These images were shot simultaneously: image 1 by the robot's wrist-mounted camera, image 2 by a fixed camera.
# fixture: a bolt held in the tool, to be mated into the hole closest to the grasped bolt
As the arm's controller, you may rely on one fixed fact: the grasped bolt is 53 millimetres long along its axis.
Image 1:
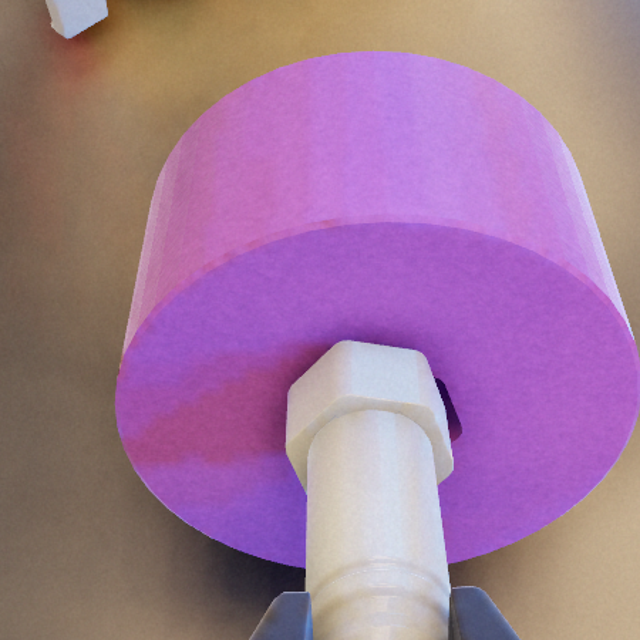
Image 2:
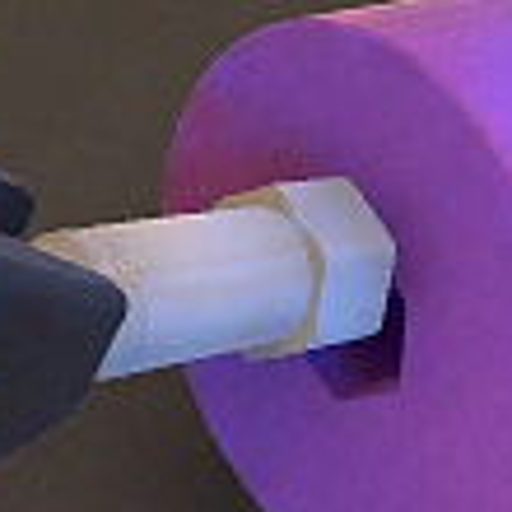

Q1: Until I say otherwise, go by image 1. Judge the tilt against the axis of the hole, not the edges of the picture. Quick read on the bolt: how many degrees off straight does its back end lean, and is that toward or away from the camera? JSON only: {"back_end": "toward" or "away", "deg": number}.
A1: {"back_end": "toward", "deg": 9}
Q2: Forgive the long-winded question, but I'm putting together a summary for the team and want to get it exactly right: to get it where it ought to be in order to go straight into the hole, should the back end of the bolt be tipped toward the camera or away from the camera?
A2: Away
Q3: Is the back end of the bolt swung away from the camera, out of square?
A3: No
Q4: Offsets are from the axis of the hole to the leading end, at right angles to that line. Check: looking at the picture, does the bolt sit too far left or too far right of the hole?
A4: Too far left
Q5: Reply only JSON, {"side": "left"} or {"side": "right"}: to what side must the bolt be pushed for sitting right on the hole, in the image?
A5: {"side": "right"}
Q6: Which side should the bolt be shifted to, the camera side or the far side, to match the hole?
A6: The far side, 7.9 mm.
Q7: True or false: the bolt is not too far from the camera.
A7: True
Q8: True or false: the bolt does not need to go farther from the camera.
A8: False
